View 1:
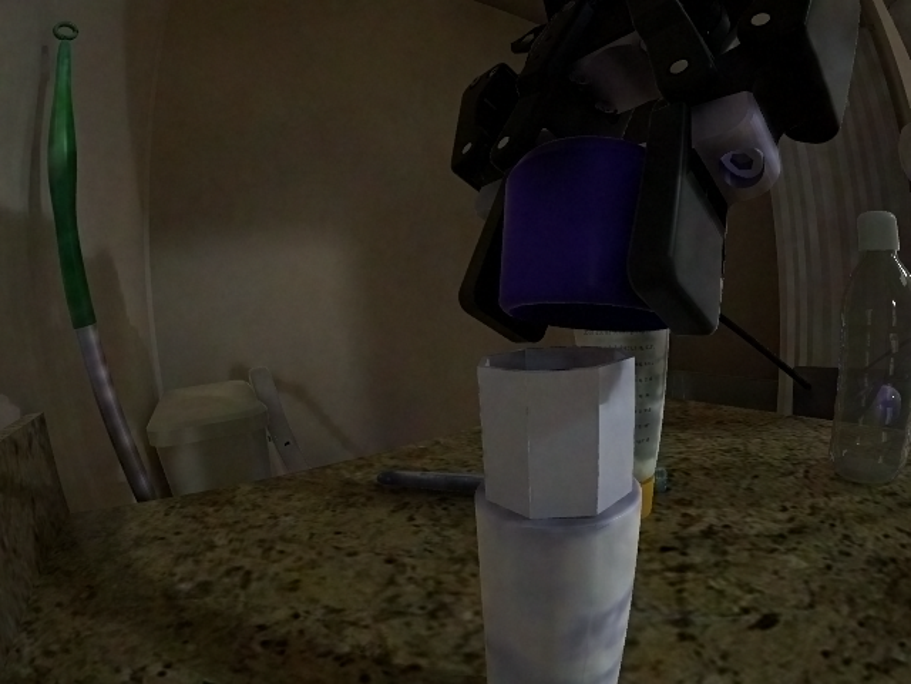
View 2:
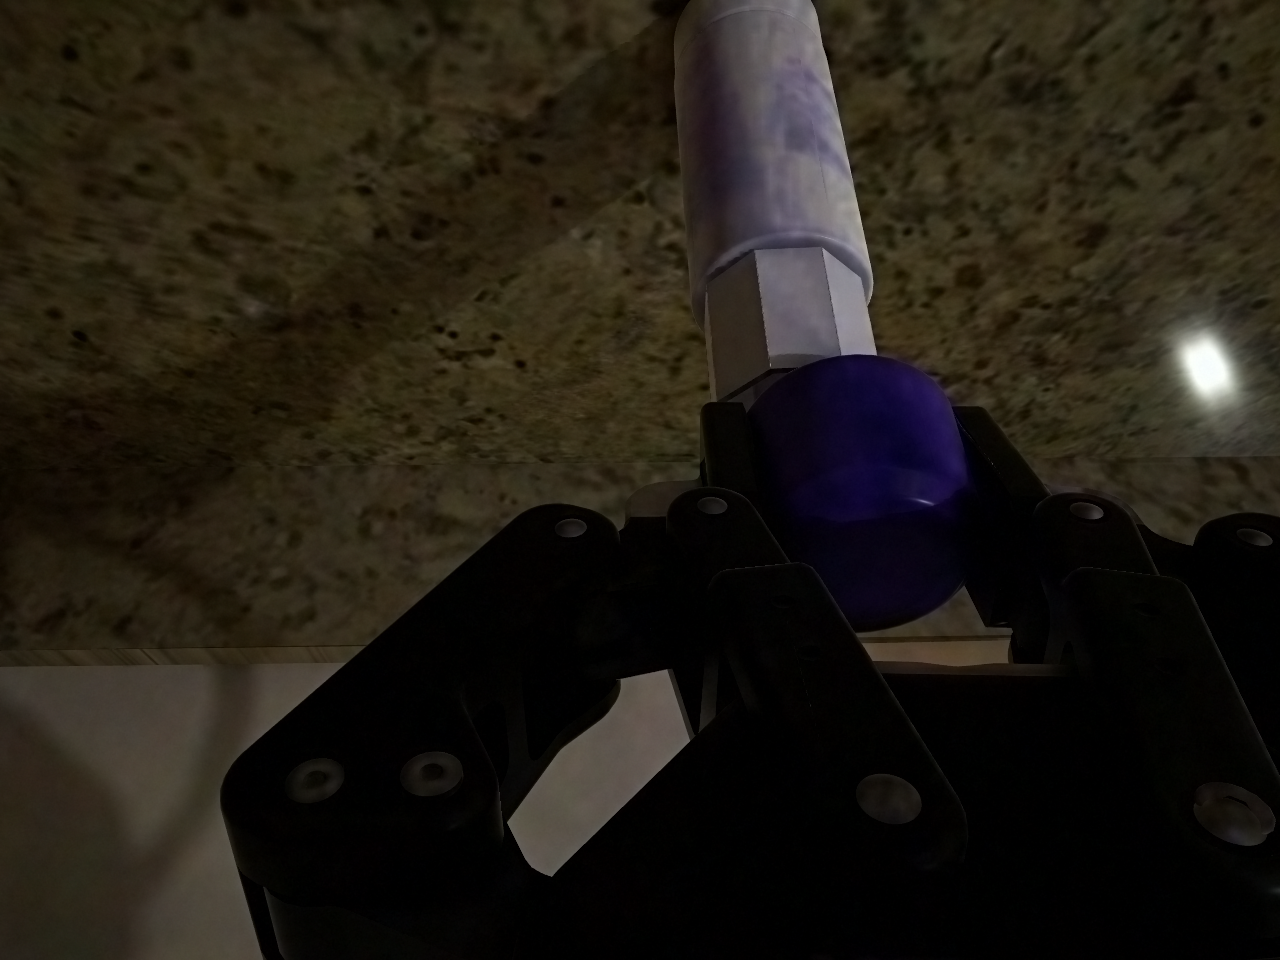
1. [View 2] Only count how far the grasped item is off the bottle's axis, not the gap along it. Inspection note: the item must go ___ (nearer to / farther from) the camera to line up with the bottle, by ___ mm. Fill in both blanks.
Farther from, 2.8 mm

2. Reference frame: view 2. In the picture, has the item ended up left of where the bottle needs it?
No

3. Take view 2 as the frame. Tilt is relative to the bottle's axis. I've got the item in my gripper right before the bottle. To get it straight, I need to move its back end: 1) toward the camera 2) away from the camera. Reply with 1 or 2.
2

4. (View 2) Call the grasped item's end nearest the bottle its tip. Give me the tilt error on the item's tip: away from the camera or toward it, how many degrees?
Away from the camera, 14°

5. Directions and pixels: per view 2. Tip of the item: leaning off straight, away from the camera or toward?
Away
